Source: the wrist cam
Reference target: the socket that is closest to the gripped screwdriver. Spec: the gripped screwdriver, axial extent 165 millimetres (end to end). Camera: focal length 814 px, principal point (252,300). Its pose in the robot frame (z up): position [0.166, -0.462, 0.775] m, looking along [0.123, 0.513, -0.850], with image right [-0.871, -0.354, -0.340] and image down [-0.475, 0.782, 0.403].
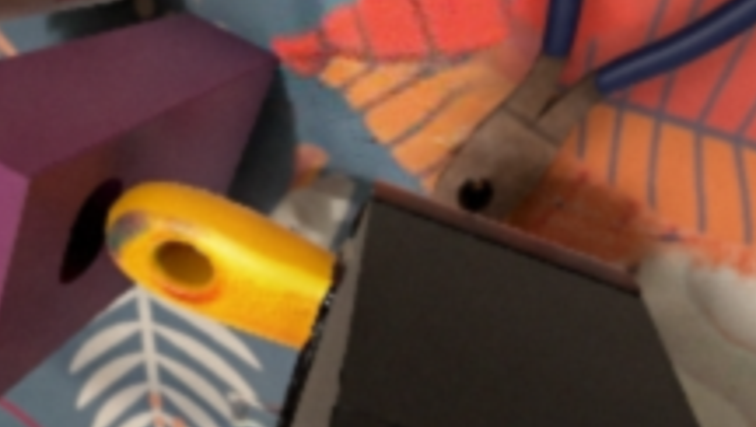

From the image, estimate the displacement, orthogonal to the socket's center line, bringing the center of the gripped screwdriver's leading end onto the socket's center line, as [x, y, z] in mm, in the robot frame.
[0.0, 5.4, -0.4]

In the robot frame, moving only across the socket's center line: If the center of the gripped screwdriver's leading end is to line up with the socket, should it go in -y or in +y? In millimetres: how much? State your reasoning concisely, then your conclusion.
Move down in the image ≈ 4.4 mm, along [0.00, 0.85, 0.52]
Move away from the camera ≈ 3.2 mm, along [0.00, 0.52, -0.85]
y: 4.4 × 0.85 + 3.2 × 0.52 = 5.4 mm
Answer: 5.4 mm +y

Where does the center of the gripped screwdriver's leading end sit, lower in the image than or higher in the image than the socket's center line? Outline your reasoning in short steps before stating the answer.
Leading end at (110,212), socket at (91,231)
Gap along the axis ≈ 2.4 mm
Pushed straight in, it lands at (98,205)
Its miss has a component of 25.7 px up in the image
Scale that way ≈ 5.87 px/mm
Offset = 25.7 / 5.87 = 4.4 mm
Answer: Higher

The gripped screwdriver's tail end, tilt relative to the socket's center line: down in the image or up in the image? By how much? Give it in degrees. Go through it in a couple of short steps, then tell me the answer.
Leading end at (110,212)
30 mm back along its center line: (273,283)
If it were straight, that would be at (266,296)
The difference has a component of 15.2 px up in the image
At about 6.11 px/mm, that's 15.2 / 6.11 = 2.5 mm
Its tail end leans asin(2.5 / 30) = 5° that way, so its leading end points down in the image
Answer: 5 degrees up

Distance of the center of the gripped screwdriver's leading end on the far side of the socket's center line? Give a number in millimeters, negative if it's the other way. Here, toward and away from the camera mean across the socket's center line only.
-3.2

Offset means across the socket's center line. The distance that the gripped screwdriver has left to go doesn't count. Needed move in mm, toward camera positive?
-3.2 mm

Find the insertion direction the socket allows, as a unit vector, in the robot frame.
[1.00, 0.00, 0.00]

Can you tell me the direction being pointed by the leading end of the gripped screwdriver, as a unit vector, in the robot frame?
[1.00, 0.07, 0.05]

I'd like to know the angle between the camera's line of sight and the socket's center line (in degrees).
71

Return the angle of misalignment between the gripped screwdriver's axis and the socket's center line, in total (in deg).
5
